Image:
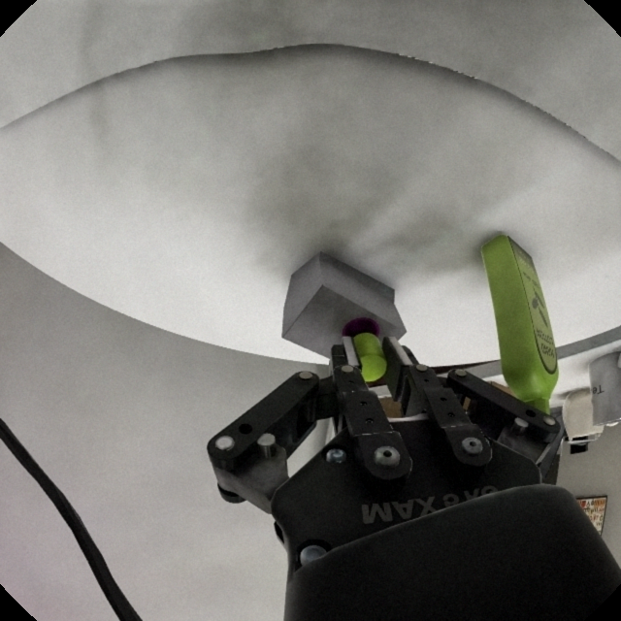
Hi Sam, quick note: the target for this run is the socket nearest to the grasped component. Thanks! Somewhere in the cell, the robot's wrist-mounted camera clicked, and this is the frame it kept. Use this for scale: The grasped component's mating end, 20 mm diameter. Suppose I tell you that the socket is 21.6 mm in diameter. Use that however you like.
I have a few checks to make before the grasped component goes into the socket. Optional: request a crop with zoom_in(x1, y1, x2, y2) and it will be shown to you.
zoom_in(310, 300, 410, 400)
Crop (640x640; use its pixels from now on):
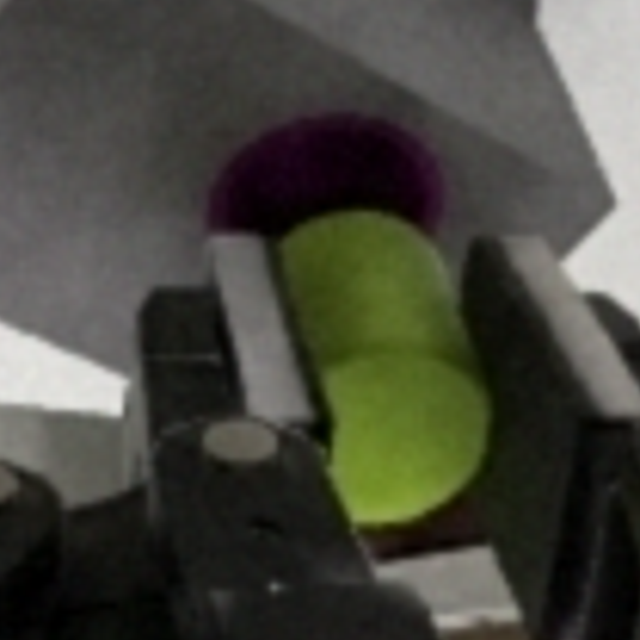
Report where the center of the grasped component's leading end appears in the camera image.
[348, 297]
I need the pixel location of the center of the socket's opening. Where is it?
[326, 211]
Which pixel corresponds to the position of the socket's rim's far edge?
[345, 284]
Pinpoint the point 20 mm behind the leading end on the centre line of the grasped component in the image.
[383, 417]
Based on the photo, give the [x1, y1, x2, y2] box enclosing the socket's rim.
[222, 127, 427, 288]
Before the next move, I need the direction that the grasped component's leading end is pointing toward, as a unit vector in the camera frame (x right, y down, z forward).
[0.00, -0.42, 0.91]
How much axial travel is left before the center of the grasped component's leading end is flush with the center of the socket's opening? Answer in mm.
10.8 mm
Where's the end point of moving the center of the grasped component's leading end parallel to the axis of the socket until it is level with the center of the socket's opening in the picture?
[330, 224]
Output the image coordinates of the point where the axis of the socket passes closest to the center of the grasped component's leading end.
[344, 283]
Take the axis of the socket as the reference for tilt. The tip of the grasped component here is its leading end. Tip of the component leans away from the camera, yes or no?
Yes
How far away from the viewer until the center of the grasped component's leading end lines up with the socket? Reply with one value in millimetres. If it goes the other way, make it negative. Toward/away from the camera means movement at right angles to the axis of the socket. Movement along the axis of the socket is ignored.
-1.9
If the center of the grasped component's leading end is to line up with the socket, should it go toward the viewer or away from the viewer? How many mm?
Toward, 1.9 mm
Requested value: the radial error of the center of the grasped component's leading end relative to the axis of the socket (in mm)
1.9 mm
